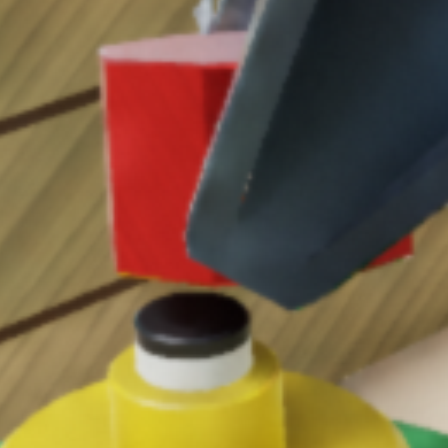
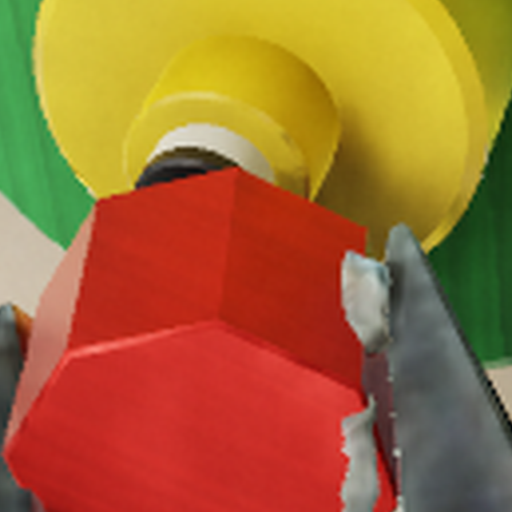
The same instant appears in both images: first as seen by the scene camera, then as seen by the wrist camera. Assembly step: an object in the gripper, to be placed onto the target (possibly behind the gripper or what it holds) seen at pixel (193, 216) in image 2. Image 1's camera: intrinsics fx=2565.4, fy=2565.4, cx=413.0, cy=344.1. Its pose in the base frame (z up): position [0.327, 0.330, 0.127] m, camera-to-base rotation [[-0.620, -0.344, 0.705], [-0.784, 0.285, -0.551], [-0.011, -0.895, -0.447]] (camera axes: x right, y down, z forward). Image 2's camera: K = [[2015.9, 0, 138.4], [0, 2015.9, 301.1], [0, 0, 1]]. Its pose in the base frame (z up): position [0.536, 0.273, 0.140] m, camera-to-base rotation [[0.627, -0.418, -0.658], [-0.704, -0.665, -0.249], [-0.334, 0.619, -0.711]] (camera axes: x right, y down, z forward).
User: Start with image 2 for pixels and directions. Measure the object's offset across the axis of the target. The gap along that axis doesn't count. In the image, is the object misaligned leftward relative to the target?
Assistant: No
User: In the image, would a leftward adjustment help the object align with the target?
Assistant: Yes
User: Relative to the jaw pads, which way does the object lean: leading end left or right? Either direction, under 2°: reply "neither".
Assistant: neither
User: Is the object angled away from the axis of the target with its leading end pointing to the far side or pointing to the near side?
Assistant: far side
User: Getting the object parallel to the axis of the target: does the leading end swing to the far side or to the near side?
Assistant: near side
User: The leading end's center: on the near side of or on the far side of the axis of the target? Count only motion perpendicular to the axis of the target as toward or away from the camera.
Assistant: far side
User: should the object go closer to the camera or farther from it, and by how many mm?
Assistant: closer to the camera, 3.1 mm
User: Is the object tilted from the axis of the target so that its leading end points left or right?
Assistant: left
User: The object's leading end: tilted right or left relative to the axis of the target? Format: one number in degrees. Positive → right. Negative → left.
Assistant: -11
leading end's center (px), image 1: [259, 259]
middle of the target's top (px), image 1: [191, 314]
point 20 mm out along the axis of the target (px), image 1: [176, 37]
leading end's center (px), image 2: [221, 313]
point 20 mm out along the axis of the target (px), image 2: [73, 441]
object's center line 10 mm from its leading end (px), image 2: [207, 423]
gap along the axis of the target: 3.1 mm
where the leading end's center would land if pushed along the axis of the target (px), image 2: [237, 281]
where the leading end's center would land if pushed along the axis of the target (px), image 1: [261, 300]
